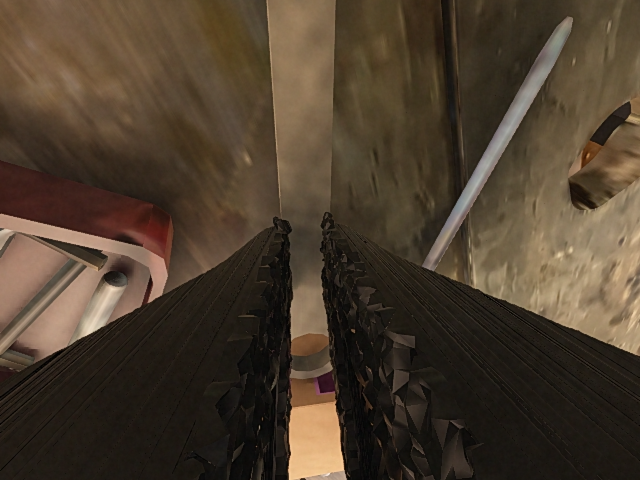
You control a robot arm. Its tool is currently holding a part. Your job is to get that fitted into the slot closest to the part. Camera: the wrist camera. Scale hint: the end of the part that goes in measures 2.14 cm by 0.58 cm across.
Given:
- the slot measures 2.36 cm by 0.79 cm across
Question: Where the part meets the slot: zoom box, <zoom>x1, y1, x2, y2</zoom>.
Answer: <zoom>170, 140, 510, 480</zoom>
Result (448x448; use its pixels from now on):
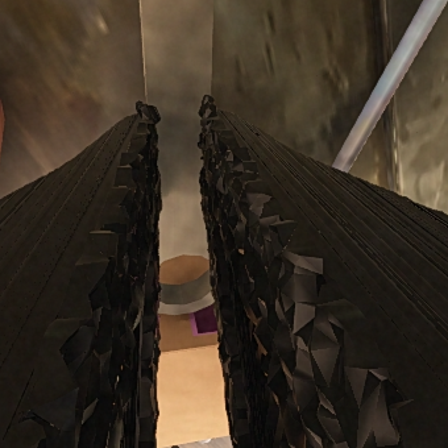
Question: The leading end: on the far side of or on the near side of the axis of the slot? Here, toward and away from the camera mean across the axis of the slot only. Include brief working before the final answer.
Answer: Leading end at (182, 303), slot at (244, 311)
Gap along the axis ≈ 2.7 mm
Pushed straight in, it lands at (181, 310)
Its miss has a component of 10.0 px to the near side
Scale that way ≈ 3.78 px/mm
Offset = 10.0 / 3.78 = 2.6 mm
Answer: near side
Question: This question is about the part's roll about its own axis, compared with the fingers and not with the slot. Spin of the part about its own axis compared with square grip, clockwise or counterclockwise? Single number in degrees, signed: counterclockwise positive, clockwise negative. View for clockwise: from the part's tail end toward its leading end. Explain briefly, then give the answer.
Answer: Across its leading end, its midline runs from (157, 306) to (206, 299)
Square in the fingers, that would run from (156, 304) to (206, 301)
So it's rolled about 6° counterclockwise
Answer: 6
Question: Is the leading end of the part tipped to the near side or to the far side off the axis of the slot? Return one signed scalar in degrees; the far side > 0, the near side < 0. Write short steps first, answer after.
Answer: Leading end at (182, 303)
50 mm back along its center line: (178, 112)
If it were straight, that would be at (197, 124)
The difference has a component of 10.0 px to the far side
At about 3.32 px/mm, that's 10.0 / 3.32 = 3.0 mm
Its tail end leans asin(3.0 / 50) = 3° that way, so its leading end points to the near side
Answer: -3
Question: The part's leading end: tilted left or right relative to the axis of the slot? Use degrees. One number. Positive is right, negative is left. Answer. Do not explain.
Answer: 4
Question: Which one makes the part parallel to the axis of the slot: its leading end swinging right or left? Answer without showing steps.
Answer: left
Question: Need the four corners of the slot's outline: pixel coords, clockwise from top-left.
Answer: (191, 303), (285, 291), (297, 320), (197, 333)
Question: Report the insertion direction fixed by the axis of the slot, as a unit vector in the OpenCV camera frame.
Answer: [-0.07, 0.81, 0.58]
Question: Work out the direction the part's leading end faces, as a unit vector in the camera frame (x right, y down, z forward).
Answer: [-0.01, 0.85, 0.52]
